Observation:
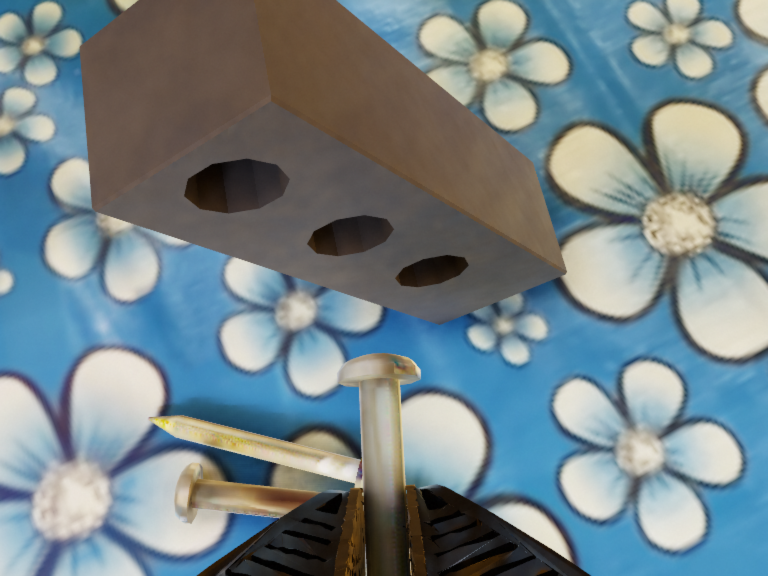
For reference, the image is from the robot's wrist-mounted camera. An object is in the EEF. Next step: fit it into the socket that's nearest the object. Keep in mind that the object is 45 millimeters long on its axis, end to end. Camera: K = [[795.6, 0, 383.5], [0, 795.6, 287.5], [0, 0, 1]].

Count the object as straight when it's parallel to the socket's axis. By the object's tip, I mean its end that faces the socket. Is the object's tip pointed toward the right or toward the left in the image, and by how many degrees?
Toward the right, 9°
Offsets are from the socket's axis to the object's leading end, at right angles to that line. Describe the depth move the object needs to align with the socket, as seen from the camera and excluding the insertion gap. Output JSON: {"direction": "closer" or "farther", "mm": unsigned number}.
{"direction": "farther", "mm": 2.0}
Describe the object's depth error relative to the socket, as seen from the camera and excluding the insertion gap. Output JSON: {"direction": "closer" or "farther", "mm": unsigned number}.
{"direction": "closer", "mm": 2.0}
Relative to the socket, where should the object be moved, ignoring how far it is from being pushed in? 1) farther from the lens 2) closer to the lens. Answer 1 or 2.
1
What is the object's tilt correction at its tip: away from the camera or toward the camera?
The tip needs 5° away from the camera.
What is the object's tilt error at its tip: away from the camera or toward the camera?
The tip is off by 5° toward the camera.
